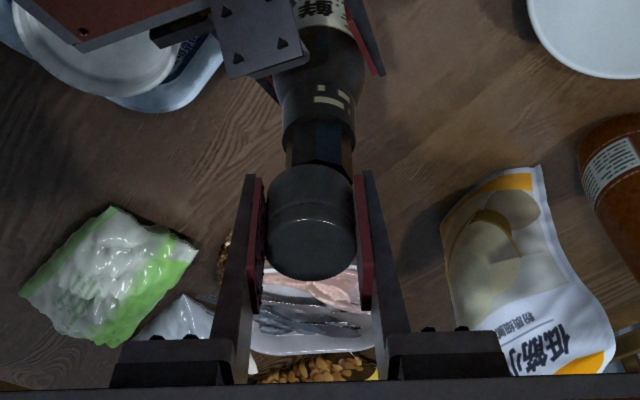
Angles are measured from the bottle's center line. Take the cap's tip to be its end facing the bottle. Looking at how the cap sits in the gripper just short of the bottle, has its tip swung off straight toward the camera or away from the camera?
Its tip has swung 6.5° away from the camera.
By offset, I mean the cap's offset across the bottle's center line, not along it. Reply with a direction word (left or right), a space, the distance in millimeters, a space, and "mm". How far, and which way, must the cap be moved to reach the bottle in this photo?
right 2.9 mm
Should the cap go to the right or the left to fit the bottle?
It should go to the right.
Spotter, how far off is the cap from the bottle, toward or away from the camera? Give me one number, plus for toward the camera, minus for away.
+2.9 mm
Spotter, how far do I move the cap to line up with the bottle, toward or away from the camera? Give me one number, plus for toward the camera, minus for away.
-2.9 mm
